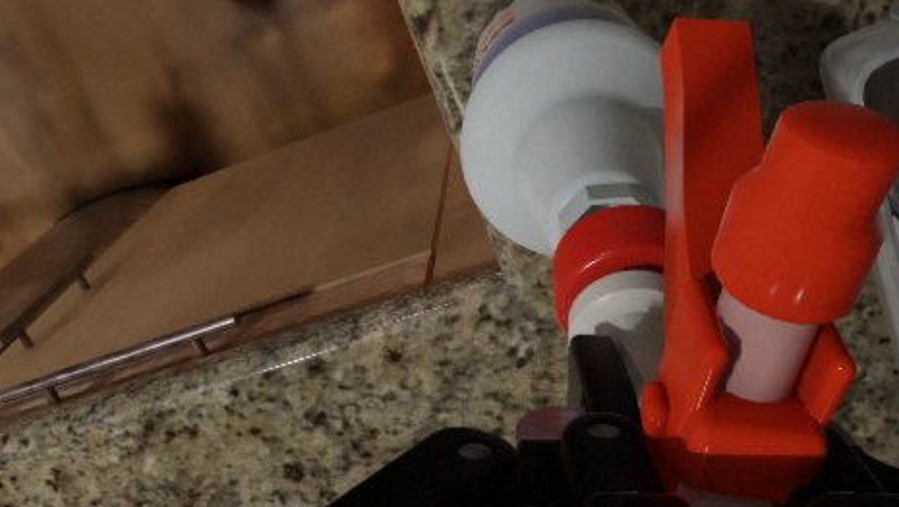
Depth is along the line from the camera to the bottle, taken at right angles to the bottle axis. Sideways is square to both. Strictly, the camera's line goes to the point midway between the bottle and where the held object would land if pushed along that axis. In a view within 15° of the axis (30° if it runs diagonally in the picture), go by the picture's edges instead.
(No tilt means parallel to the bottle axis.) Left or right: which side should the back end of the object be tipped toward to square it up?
Right
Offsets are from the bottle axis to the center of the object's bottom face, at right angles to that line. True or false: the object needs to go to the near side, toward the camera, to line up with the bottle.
False
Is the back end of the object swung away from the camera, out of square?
Yes
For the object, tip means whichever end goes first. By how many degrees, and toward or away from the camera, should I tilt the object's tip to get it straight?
14 degrees, away from the camera.
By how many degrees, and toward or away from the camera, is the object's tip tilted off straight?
14 degrees, toward the camera.
